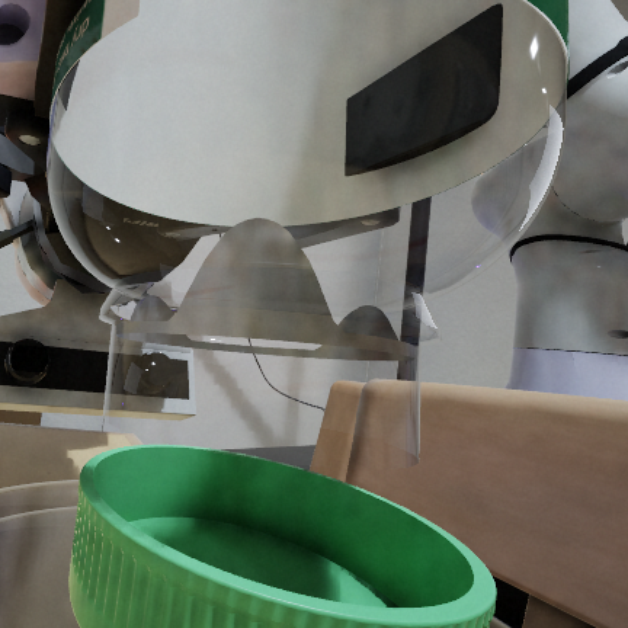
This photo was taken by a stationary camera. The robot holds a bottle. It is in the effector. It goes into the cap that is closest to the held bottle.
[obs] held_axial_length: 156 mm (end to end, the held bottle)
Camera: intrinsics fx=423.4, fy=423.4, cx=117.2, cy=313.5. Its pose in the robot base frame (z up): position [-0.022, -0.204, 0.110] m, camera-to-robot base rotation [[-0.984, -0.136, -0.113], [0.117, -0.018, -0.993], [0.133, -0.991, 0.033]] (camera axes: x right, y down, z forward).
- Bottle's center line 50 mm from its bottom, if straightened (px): (278, 154)
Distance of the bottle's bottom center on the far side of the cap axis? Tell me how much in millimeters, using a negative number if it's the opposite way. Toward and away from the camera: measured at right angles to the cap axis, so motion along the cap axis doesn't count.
3
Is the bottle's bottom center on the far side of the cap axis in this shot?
Yes
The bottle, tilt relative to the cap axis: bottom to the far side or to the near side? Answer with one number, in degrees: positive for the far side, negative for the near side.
-3
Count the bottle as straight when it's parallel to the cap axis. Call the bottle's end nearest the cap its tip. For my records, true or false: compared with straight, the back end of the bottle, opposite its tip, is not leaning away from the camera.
False
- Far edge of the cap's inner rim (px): (259, 459)
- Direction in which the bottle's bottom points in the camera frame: [-0.10, 0.99, -0.10]
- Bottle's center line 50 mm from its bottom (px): (261, 161)
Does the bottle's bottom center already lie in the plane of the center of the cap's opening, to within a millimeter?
No
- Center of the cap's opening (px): (257, 500)
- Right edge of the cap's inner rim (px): (459, 551)
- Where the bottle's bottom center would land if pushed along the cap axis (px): (237, 488)
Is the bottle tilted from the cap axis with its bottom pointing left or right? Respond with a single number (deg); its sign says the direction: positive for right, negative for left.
3
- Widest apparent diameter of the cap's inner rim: 395 px
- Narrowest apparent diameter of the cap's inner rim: 128 px
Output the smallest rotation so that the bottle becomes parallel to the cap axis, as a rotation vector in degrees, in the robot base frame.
[-4, -2, 0]
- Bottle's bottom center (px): (244, 430)
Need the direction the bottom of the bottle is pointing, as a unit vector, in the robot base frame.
[-0.03, 0.07, -1.00]
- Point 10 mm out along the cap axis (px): (264, 440)
